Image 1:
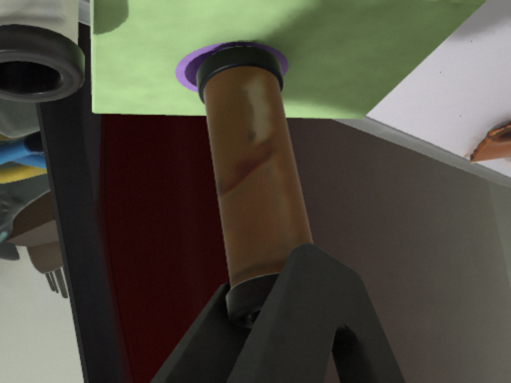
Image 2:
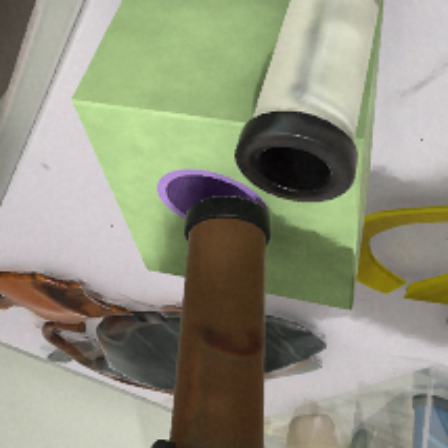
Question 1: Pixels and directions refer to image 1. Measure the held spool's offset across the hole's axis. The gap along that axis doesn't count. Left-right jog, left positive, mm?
1.4 mm

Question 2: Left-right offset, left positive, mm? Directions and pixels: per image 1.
-1.4 mm

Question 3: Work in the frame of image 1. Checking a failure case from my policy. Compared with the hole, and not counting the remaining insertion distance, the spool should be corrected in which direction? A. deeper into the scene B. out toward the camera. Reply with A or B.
A

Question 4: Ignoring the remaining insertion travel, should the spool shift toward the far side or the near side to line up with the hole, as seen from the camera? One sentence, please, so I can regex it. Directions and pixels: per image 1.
It should shift toward the far side.

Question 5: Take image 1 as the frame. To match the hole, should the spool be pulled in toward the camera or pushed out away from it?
Pushed out

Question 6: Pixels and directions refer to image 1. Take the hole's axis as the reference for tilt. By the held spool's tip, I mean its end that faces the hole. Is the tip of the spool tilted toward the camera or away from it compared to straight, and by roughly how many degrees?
Away from the camera, 11°

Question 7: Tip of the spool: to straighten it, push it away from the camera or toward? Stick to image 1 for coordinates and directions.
Toward

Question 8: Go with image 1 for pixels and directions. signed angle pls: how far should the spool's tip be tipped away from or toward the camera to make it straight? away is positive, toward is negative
-11°

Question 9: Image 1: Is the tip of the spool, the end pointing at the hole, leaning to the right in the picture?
No

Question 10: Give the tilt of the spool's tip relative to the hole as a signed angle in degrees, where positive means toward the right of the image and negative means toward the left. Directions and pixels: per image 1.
-2°

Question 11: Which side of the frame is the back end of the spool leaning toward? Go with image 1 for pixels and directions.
Right
